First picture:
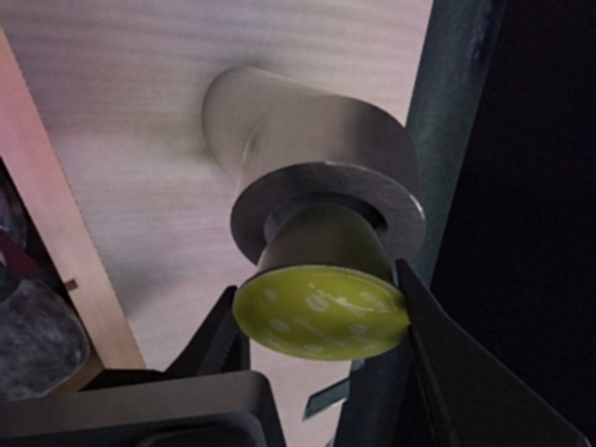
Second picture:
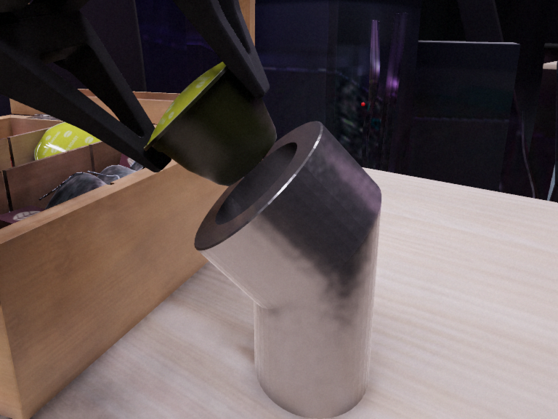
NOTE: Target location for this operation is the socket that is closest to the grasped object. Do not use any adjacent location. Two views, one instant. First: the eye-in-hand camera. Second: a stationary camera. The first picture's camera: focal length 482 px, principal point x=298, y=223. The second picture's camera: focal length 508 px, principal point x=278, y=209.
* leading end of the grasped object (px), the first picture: x=326, y=231
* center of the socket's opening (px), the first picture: x=326, y=235
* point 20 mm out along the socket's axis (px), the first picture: x=324, y=281
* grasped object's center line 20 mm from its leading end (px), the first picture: x=324, y=278
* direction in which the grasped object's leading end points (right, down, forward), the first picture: [0.08, -0.74, 0.66]
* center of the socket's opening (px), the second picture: x=255, y=182
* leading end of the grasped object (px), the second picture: x=253, y=162
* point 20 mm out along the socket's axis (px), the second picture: x=219, y=147
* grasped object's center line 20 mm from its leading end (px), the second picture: x=218, y=127
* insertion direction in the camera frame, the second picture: [0.68, 0.67, 0.29]
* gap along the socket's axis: 5.1 mm
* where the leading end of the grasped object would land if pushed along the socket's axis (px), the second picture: x=261, y=170
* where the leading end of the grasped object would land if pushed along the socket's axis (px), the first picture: x=327, y=220
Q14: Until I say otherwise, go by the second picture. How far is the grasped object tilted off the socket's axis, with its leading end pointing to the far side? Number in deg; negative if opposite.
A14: -1
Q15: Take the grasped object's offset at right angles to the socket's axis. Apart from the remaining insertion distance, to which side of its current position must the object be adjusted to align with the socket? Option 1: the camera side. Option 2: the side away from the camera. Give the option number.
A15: 1
